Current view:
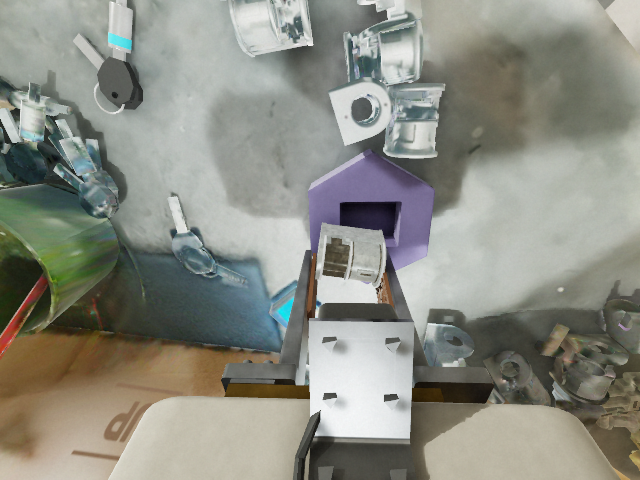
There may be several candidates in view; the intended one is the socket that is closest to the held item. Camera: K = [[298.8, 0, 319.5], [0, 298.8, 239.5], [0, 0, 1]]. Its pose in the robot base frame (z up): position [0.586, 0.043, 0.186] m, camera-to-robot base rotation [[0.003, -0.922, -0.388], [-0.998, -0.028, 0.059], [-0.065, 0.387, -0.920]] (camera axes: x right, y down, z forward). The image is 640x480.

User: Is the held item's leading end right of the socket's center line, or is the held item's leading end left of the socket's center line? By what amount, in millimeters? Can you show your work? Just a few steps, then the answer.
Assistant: Leading end at [348, 245], socket at [369, 224]
Gap along the axis ≈ 5.9 mm
Pushed straight in, it lands at [347, 241]
Its miss has a component of 23.9 px left
Scale that way ≈ 1.58 px/mm
Offset = 23.9 / 1.58 = 15.1 mm
=> 15.1 mm left
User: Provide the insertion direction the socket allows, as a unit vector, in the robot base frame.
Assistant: [0.00, 0.00, -1.00]
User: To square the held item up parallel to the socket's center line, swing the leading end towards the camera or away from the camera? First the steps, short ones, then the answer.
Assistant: If it were straight, the held item would be seen about 24° from end-on
It's seen about 33° from end-on
Its tail end leans 33 - 24 = 9° away from the camera, so its leading end points towards the camera
=> Away
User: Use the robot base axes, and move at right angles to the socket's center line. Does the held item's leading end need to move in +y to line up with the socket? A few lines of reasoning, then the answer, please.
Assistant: Move right ≈ 15.2 mm, along [0.18, -0.98, 0.00]
Move away from the camera ≈ -9.3 mm, along [-0.98, -0.18, 0.00]
y: 15.2 × -0.98 + -9.3 × -0.18 = -13.2 mm
=> No
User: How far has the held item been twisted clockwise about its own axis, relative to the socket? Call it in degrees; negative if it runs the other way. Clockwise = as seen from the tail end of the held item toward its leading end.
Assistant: +9
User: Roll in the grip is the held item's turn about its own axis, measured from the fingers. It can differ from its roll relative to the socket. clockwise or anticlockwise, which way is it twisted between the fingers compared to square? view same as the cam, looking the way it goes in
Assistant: clockwise
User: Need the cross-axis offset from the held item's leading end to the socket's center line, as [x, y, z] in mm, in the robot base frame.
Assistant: [12.0, -13.2, 0.0]
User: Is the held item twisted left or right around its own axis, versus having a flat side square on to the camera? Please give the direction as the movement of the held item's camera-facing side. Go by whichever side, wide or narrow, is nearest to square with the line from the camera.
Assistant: Right
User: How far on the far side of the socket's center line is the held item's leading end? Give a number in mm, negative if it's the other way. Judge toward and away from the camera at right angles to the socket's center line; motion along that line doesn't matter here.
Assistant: +9.3
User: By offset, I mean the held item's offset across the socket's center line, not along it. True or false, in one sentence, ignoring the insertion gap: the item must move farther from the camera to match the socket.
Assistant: False, it must not move farther from the camera.
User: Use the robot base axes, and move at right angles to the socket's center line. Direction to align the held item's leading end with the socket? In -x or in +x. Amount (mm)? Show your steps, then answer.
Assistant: Move right ≈ 15.2 mm, along [0.18, -0.98, 0.00]
Move away from the camera ≈ -9.3 mm, along [-0.98, -0.18, 0.00]
x: 15.2 × 0.18 + -9.3 × -0.98 = 11.9 mm
=> 11.9 mm +x
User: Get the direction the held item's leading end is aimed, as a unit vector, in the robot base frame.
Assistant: [0.16, 0.02, -0.99]
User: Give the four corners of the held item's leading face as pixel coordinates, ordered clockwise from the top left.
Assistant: [321, 222], [381, 229], [371, 266], [316, 259]
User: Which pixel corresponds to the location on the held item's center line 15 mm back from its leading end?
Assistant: [348, 259]
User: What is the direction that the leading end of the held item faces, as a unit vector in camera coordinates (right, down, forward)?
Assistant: [0.05, -0.53, 0.85]
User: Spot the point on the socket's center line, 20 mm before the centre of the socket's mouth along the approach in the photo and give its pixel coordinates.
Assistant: [372, 236]
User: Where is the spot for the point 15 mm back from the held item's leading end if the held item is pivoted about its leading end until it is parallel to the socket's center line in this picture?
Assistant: [348, 255]
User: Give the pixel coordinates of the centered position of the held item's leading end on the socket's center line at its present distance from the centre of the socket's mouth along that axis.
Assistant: [370, 228]
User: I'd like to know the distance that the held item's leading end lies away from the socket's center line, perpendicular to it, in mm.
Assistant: 17.8
